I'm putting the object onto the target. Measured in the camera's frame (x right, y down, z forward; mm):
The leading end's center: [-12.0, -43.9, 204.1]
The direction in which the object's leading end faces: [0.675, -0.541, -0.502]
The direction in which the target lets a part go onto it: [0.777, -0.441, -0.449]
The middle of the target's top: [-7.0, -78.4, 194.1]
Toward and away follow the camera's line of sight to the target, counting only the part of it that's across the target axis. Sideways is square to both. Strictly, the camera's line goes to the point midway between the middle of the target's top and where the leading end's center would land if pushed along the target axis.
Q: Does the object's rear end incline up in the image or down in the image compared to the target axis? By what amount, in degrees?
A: Down, 9 degrees

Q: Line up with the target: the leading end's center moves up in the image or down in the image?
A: Up

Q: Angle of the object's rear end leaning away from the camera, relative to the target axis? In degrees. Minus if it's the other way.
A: 1
